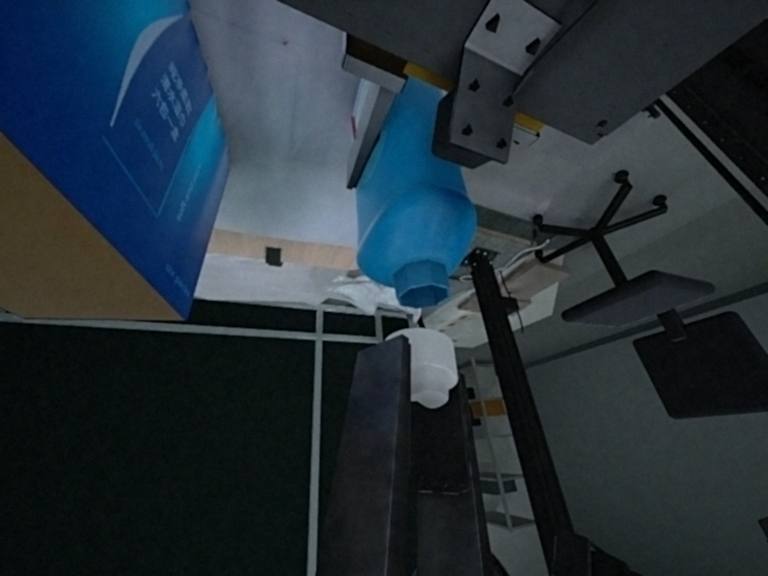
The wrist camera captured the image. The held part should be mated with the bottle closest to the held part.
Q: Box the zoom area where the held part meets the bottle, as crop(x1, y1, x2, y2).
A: crop(290, 250, 500, 460)
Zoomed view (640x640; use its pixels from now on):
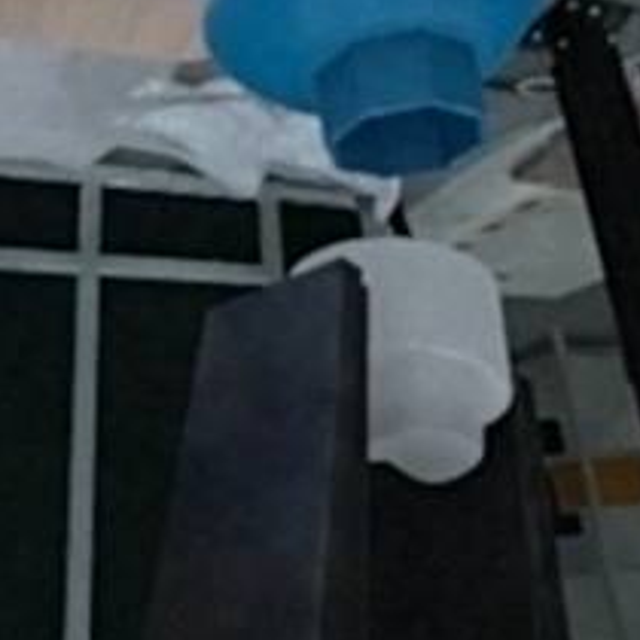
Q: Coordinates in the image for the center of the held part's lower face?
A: [390, 295]
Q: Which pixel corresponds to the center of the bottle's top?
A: [407, 143]
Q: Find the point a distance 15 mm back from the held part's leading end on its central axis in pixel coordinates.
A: [391, 391]
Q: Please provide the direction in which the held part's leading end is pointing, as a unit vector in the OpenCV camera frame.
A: [0.07, -0.76, 0.65]
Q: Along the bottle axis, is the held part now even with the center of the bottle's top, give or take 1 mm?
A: no
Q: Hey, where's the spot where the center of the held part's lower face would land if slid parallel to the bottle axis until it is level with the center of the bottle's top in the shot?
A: [373, 169]
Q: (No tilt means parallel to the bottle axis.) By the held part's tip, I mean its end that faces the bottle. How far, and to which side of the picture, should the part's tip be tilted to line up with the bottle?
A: 6° to the left
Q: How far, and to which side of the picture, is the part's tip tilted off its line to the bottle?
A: 6° to the right
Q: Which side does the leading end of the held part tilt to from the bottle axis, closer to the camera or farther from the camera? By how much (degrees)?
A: 13° farther
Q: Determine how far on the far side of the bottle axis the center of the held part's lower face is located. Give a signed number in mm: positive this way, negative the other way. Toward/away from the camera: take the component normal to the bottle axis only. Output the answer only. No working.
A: +8
